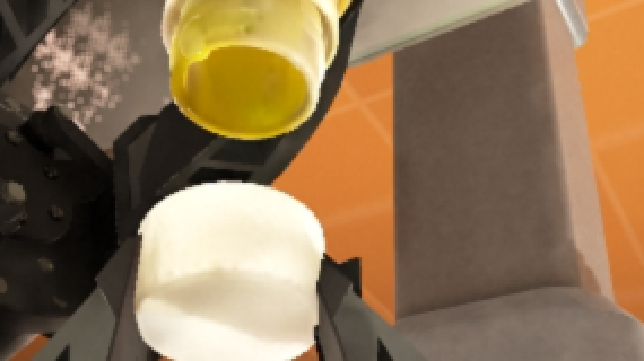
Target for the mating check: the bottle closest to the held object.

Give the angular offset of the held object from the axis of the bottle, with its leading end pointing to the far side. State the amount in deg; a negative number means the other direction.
7

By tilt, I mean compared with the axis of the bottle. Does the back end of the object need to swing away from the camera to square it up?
Yes

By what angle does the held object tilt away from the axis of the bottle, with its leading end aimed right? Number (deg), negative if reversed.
-4

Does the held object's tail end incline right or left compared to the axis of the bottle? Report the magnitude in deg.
4 degrees right

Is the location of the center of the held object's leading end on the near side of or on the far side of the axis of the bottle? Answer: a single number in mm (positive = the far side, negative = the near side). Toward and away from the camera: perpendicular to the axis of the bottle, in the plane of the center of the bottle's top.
11
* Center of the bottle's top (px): [240, 92]
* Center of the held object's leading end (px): [230, 243]
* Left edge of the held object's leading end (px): [138, 238]
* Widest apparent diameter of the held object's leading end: 185 px
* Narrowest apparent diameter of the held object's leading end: 114 px
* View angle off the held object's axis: 52 degrees

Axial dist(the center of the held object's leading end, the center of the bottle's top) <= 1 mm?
No
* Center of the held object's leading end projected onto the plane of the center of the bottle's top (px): [241, 134]
